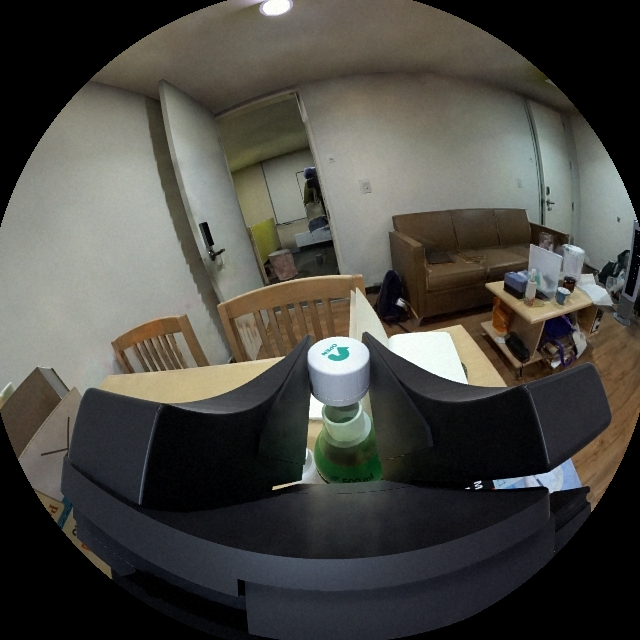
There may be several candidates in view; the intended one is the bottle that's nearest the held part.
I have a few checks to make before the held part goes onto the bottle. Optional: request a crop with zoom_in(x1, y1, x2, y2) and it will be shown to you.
zoom_in(290, 320, 440, 470)
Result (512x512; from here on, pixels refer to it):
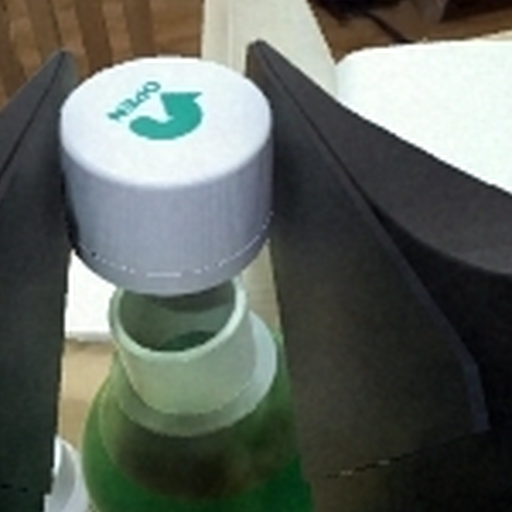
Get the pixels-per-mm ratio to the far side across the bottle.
4.3
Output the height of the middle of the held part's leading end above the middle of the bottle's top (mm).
25.4 mm
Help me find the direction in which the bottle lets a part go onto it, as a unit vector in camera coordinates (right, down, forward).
[0.23, 0.85, 0.48]
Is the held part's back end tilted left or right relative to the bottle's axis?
right
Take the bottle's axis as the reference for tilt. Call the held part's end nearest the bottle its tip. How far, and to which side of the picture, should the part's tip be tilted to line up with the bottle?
9° to the right
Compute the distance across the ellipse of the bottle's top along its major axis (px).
143 px
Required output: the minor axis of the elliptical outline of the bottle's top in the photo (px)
108 px
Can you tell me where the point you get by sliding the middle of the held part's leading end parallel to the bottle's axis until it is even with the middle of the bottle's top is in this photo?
(193, 316)
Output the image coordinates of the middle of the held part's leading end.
(168, 219)
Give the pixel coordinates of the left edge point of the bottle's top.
(106, 321)
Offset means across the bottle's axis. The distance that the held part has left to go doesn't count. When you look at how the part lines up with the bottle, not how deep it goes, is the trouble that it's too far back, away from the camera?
No
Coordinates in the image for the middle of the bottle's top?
(176, 303)
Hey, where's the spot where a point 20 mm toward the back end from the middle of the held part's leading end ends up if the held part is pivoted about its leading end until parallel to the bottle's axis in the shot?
(142, 119)
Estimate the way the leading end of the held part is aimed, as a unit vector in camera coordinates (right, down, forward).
[0.07, 0.88, 0.48]
